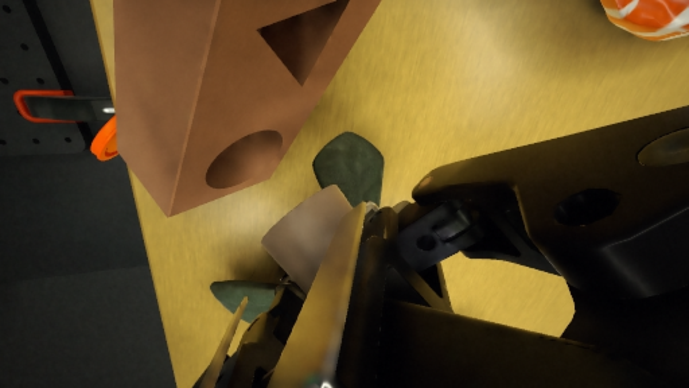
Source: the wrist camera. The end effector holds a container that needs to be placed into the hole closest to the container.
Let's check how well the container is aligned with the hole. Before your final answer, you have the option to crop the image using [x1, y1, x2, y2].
[120, 60, 390, 330]
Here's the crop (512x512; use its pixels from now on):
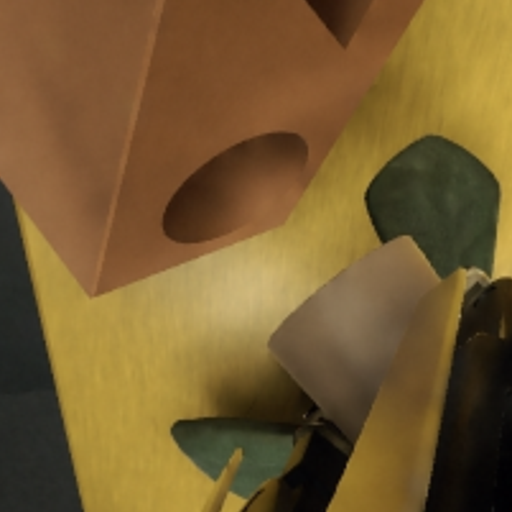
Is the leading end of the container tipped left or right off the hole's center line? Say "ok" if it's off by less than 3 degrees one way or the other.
ok
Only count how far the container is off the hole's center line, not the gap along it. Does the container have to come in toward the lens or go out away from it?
out
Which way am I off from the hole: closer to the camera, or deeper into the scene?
Closer to the camera.
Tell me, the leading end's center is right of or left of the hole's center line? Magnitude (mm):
4 mm right
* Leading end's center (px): x=342, y=291
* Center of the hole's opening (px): x=242, y=190
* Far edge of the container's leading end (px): x=349, y=301
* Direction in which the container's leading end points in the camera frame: [-0.63, -0.77, 0.11]
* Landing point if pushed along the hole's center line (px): x=243, y=170
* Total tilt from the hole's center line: 1 degree
